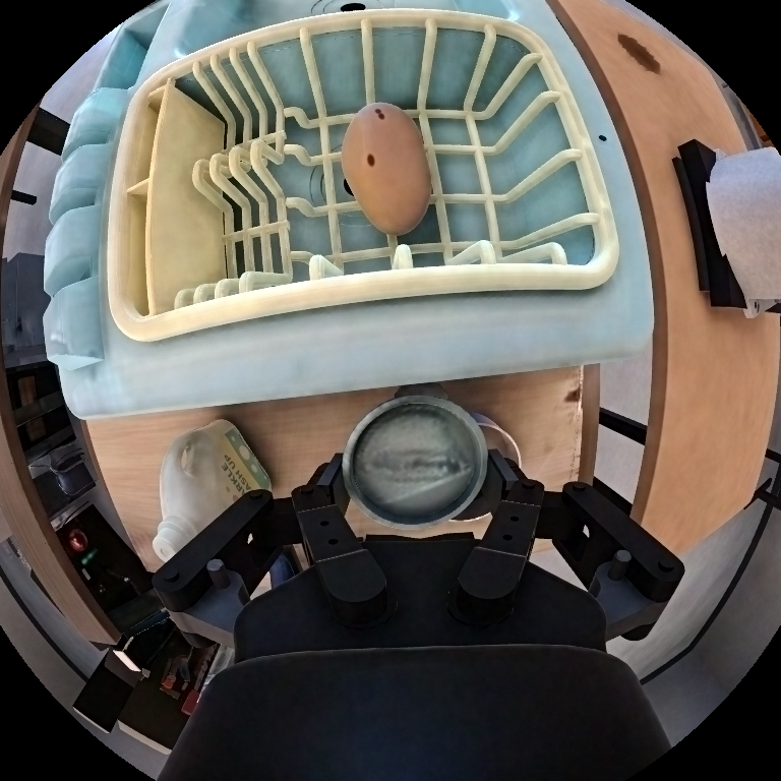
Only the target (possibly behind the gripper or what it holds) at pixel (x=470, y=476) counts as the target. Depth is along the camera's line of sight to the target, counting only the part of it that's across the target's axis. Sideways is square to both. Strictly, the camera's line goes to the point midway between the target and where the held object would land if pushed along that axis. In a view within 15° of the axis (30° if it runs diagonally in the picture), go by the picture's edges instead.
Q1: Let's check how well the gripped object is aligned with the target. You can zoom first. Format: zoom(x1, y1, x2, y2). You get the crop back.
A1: zoom(260, 280, 600, 620)
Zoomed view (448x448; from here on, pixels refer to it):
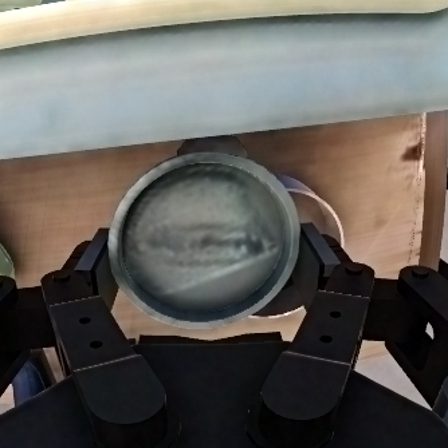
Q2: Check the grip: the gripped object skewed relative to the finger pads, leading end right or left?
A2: left
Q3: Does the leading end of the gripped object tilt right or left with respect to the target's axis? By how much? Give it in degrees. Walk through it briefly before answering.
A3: Leading end at (204, 239)
10 mm back along its center line: (207, 251)
If it were straight, that would be at (207, 251)
The difference has a component of 0.3 px right
At about 3.04 px/mm, that's 0.3 / 3.04 = 0.1 mm
Its back end leans asin(0.1 / 10) = 1° that way, so its leading end points left
Final answer: left, 1°
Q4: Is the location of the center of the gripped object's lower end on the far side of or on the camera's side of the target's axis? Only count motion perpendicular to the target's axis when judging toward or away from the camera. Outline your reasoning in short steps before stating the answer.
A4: Leading end at (204, 239), target at (277, 258)
Gap along the axis ≈ 18.5 mm
Pushed straight in, it lands at (198, 220)
Its miss has a component of 68.8 px towards the camera
Scale that way ≈ 2.18 px/mm
Offset = 68.8 / 2.18 = 31.6 mm
Final answer: camera's side
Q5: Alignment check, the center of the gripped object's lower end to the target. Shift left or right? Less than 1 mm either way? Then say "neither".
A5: right
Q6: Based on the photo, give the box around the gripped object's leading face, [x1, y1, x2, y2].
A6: [123, 160, 281, 306]
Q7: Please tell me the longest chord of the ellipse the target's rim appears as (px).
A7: 141 px
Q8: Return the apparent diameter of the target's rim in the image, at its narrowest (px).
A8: 117 px
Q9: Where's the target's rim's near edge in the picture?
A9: (250, 199)
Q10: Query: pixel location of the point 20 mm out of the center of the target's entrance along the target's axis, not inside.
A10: (291, 281)
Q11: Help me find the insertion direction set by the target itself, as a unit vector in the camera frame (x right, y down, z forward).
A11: [-0.04, -0.19, 0.98]
